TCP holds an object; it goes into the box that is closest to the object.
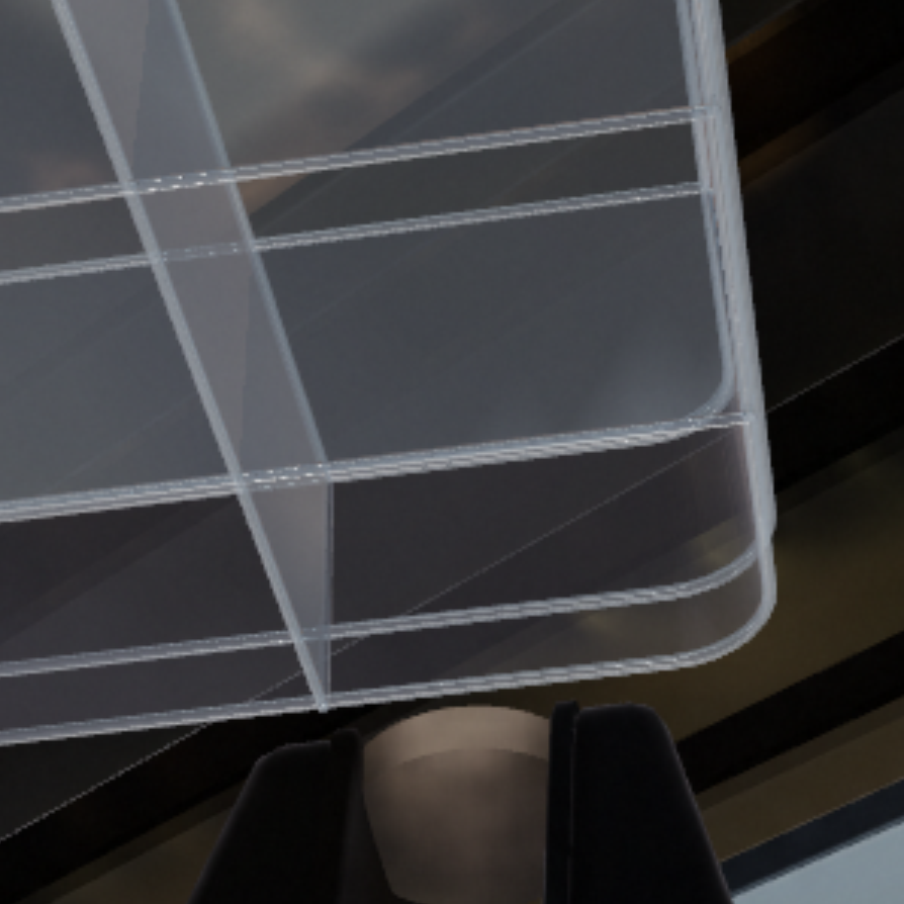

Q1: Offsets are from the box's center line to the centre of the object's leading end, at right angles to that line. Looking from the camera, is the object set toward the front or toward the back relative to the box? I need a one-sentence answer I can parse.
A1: It is set toward the front.
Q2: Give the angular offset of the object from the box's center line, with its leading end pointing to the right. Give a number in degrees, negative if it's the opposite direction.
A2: 0
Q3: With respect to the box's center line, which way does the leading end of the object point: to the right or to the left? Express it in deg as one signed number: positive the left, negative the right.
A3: 0
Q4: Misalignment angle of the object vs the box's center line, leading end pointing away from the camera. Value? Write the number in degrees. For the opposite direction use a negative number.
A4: 7
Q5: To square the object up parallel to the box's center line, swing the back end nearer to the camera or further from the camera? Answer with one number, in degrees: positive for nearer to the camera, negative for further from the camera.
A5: -7
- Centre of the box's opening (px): [457, 310]
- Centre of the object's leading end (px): [473, 767]
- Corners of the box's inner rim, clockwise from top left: [138, 194], [705, 118], [741, 413], [243, 475]
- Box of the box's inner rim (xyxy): [138, 118, 741, 475]
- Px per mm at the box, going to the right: 17.9
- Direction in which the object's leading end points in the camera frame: [-0.03, -0.66, 0.75]
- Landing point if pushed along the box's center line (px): [459, 291]
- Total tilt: 7°
